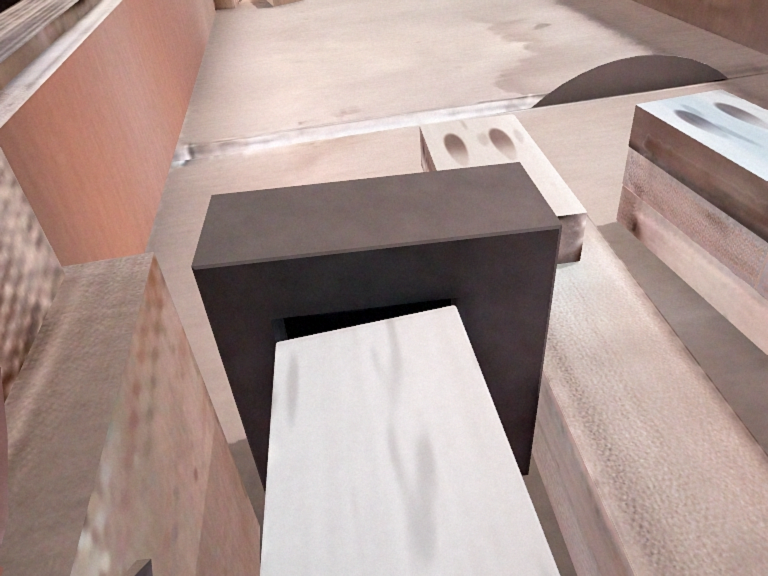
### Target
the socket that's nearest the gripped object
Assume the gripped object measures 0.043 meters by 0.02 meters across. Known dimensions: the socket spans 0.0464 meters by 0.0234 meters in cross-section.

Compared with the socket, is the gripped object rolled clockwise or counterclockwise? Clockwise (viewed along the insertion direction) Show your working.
Across its leading end, its midline runs from (286, 373) to (459, 337)
Matched to the socket, that would run from (284, 366) to (460, 343)
So it's rolled about 6° counterclockwise
Answer: counterclockwise
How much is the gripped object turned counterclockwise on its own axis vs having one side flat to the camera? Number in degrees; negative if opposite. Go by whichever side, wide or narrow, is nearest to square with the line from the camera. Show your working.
Across its leading end, its midline runs from (286, 373) to (459, 337)
Square to the camera, that would run from (285, 369) to (460, 341)
So it's rolled about 4° counterclockwise
Answer: 4
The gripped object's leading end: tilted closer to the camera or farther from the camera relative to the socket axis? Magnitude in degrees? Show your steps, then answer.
Leading end at (373, 355)
30 mm back along its center line: (387, 449)
If it were straight, that would be at (386, 457)
The difference has a component of 6.9 px closer to the camera
At about 3.13 px/mm, that's 6.9 / 3.13 = 2.2 mm
Its tail end leans asin(2.2 / 30) = 4° that way, so its leading end points farther from the camera
Answer: farther, 4°
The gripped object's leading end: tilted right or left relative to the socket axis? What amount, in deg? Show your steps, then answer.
Leading end at (373, 355)
30 mm back along its center line: (387, 449)
If it were straight, that would be at (386, 457)
The difference has a component of 2.6 px right
At about 4.99 px/mm, that's 2.6 / 4.99 = 0.5 mm
Its tail end leans asin(0.5 / 30) = 1° that way, so its leading end points left
Answer: left, 1°
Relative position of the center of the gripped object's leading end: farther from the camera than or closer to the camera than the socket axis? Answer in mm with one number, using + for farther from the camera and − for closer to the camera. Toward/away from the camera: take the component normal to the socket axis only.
-0.1
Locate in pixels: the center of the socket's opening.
(372, 344)
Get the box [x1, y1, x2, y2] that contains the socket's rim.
[270, 296, 465, 388]
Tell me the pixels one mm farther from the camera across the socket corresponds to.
3.0
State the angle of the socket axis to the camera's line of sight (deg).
42°
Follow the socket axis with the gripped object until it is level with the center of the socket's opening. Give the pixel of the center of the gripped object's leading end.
(371, 344)
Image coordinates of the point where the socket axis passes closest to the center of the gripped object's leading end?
(374, 355)
